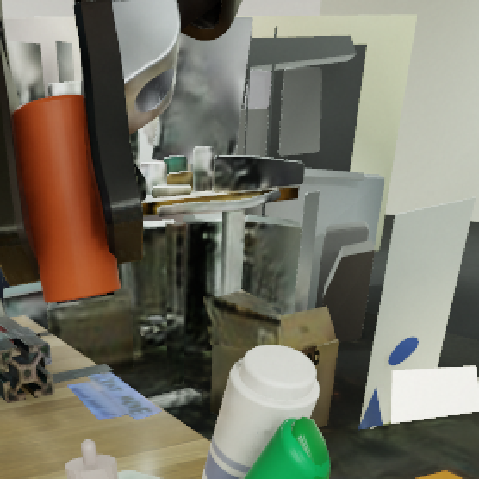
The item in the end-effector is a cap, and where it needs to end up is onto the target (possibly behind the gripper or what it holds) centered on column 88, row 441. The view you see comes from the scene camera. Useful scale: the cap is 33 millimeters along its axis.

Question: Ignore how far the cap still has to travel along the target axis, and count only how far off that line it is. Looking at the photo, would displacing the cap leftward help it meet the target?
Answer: Yes

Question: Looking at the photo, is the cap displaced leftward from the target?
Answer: No

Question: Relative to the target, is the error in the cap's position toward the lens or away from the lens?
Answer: Away from the lens

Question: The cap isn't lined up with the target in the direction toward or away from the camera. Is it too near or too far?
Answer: Too far

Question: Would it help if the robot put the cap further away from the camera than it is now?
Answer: No

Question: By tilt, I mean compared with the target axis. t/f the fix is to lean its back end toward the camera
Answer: true

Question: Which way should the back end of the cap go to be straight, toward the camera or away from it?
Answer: Toward the camera, by 7°.

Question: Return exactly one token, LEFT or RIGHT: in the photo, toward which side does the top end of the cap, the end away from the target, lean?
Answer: LEFT

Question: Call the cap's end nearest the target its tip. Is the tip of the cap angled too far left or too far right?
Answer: Too far right

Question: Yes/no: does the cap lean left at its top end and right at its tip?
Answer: yes
